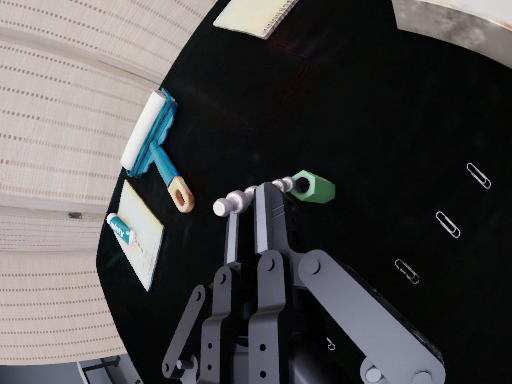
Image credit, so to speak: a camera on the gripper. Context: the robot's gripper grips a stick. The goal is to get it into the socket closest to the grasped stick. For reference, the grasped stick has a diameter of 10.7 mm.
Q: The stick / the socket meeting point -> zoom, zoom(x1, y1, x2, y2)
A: zoom(230, 140, 330, 240)
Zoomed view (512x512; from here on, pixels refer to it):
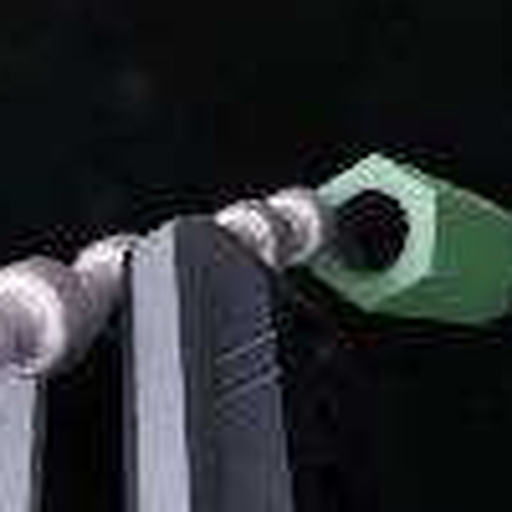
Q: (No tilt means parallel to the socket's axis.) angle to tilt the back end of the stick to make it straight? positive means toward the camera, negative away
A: -9°
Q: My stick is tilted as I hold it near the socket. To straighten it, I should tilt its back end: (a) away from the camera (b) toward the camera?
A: a
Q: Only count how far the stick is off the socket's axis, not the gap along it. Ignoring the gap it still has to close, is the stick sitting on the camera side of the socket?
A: No
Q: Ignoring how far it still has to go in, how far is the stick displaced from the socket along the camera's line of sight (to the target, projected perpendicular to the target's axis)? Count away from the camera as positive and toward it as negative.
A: +9 mm
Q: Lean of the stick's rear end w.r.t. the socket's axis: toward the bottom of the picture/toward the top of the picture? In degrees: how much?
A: Down, 12°
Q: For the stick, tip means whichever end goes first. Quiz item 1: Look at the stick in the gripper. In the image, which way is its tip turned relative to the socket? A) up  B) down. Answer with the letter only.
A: A
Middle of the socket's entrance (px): (370, 231)
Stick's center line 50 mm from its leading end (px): (120, 289)
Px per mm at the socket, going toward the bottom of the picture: 7.2
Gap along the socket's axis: 0.3 cm
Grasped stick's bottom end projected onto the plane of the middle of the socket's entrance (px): (312, 227)
